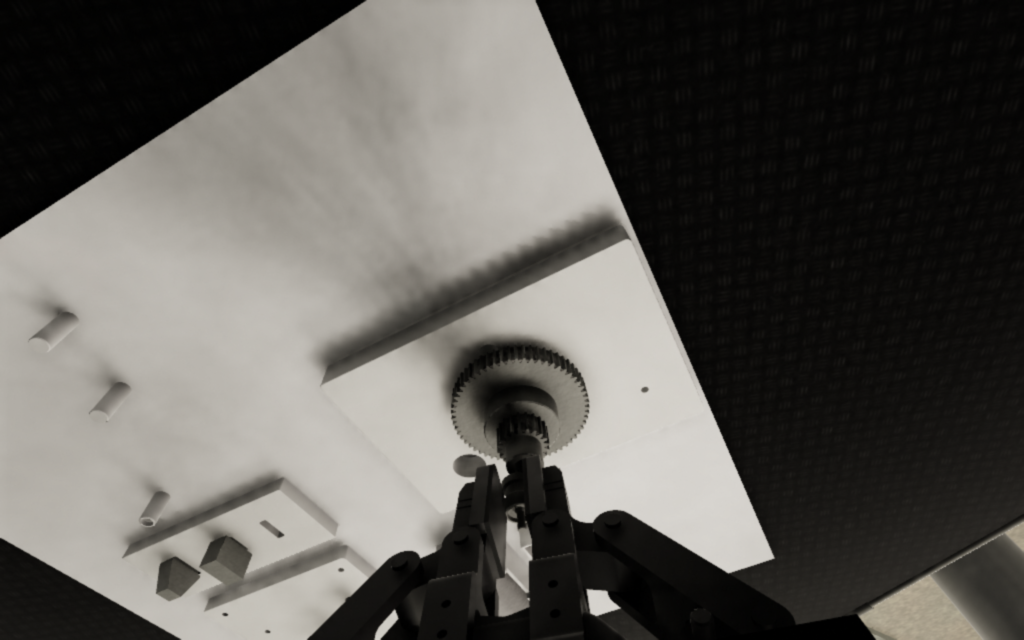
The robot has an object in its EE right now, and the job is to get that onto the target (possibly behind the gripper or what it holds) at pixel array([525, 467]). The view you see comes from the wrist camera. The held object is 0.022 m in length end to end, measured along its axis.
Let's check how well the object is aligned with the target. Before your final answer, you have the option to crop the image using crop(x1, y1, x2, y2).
crop(470, 430, 590, 550)
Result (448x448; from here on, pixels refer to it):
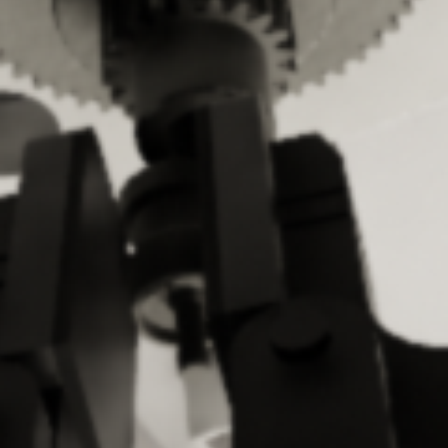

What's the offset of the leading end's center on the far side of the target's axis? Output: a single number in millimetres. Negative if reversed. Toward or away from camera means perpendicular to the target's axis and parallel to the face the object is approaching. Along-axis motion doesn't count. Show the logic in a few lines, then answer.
Leading end at [179, 197], target at [206, 139]
Gap along the axis ≈ 2.7 mm
Pushed straight on, it lands at [177, 177]
Its miss has a component of 36.2 px further from the camera
Scale that way ≈ 6.29 px/mm
Offset = 36.2 / 6.29 = 5.8 mm
Answer: 5.8

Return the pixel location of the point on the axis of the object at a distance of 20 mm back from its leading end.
[193, 360]

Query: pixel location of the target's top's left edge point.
[134, 145]

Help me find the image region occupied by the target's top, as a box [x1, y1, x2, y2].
[134, 89, 276, 186]

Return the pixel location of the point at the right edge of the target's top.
[277, 132]

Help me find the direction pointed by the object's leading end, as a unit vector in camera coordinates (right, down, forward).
[-0.06, -0.57, 0.82]

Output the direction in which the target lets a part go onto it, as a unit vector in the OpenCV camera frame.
[-0.05, -0.55, 0.84]
